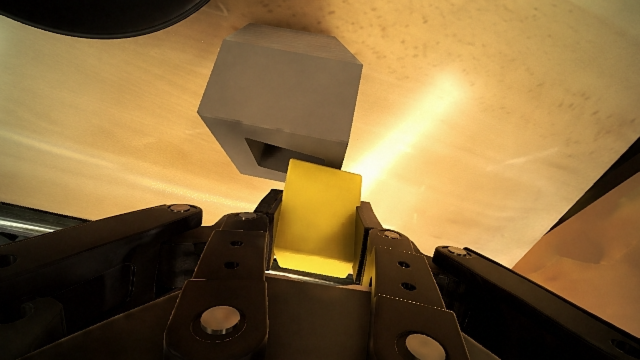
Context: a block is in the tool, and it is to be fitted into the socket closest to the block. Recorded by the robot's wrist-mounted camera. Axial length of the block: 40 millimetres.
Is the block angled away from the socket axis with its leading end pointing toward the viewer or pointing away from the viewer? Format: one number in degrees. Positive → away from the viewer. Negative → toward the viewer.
10
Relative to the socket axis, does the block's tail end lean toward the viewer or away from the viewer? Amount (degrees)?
10° toward
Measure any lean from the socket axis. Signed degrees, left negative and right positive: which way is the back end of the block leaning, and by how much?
+3°
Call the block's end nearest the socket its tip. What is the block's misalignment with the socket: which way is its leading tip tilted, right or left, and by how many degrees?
Left, 3 degrees
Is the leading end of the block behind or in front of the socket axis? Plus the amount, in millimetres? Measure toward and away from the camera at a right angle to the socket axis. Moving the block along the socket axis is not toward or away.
3 mm behind
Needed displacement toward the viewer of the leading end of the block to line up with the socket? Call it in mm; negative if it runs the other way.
3
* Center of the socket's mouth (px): [288, 163]
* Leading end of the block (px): [324, 182]
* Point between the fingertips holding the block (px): [319, 212]
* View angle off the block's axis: 63°
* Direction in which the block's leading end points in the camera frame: [0.13, -0.88, 0.45]
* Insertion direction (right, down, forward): [0.20, -0.93, 0.30]
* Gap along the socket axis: 5 mm
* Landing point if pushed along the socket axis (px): [326, 173]
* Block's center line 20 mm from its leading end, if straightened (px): [316, 223]
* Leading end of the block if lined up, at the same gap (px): [286, 171]
